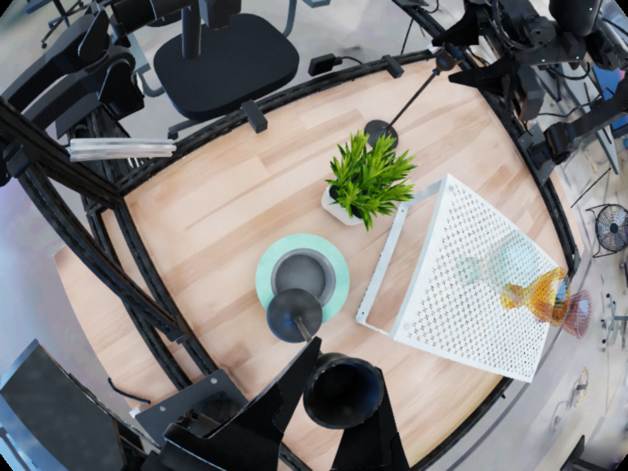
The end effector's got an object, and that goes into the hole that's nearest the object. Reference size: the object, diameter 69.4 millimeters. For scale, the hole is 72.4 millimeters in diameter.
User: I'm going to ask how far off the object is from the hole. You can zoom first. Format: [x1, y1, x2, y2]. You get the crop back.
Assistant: [190, 190, 410, 410]
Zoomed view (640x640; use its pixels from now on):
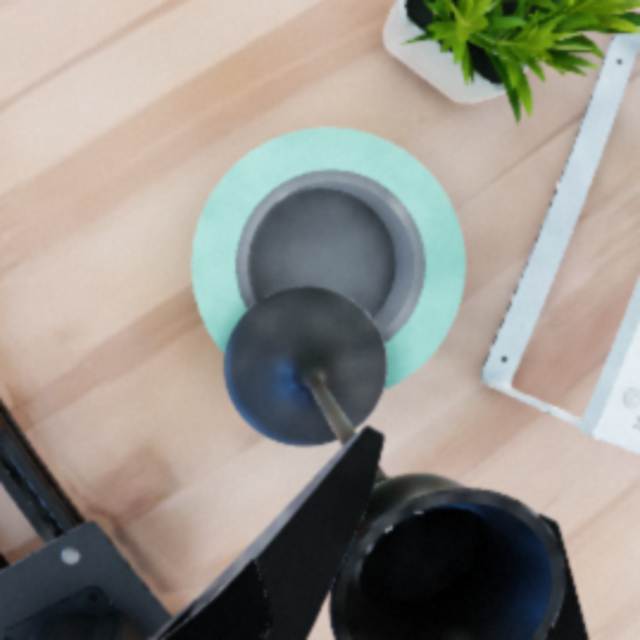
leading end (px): (305, 366)
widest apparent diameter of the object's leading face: 162 px
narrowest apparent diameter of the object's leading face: 158 px
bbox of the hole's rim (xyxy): [248, 182, 413, 348]
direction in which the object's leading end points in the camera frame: [-0.16, 0.16, 0.98]

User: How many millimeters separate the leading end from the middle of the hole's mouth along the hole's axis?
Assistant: Can't tell exactly when looking along the axis: probably 0 to 14 mm. A look from the side would help.
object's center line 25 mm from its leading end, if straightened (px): (312, 376)
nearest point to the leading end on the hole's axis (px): (333, 265)
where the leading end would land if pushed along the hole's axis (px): (304, 365)

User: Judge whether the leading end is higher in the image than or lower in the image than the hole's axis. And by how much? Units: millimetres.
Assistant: 43 mm lower

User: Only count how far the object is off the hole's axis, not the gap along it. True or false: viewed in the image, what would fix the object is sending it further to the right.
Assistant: True

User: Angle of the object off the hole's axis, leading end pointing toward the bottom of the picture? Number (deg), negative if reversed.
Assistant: 0
